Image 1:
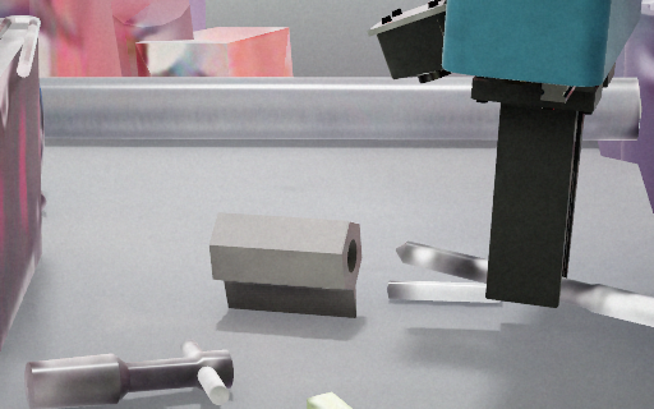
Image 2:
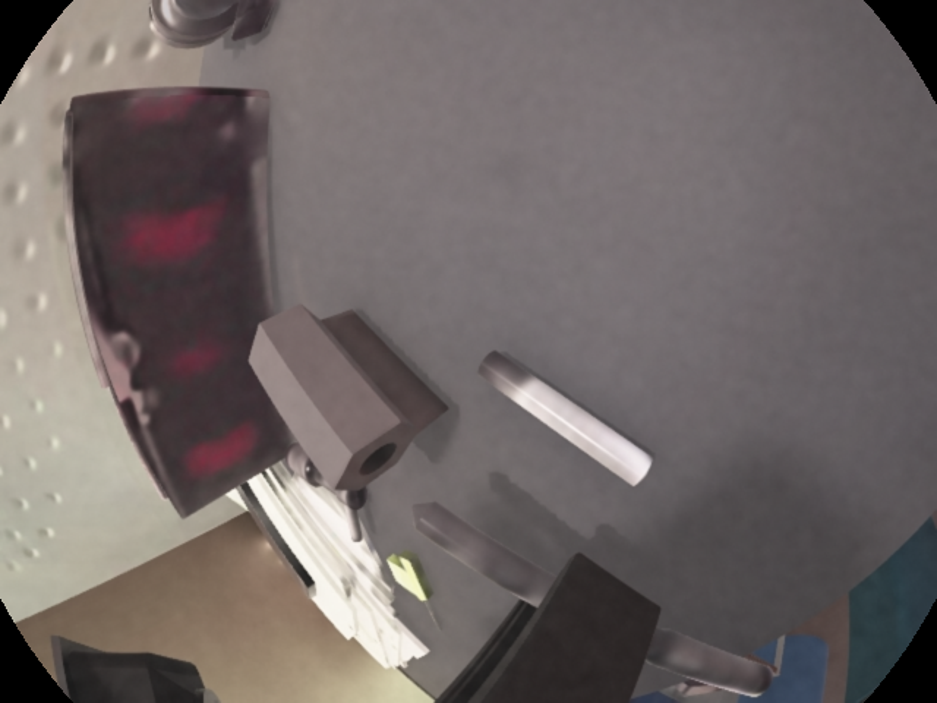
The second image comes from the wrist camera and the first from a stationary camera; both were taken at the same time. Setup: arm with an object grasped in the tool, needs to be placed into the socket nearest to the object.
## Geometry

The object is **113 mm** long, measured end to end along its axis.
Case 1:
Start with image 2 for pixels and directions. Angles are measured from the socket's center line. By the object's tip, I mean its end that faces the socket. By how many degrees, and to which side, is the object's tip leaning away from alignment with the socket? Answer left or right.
11.3 degrees, left

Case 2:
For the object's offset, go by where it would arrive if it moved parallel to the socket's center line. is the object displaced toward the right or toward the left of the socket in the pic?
toward the left

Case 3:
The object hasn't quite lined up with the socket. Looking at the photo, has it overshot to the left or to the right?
It has overshot to the left.

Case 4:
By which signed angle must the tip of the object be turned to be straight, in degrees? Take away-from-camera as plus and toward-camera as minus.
+1.9°

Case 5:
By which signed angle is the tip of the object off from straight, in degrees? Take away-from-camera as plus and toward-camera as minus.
-1.9°

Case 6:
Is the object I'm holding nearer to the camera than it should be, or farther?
It's nearer than it should be.

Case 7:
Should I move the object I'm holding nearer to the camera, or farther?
I should move it farther.

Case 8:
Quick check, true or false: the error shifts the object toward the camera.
True
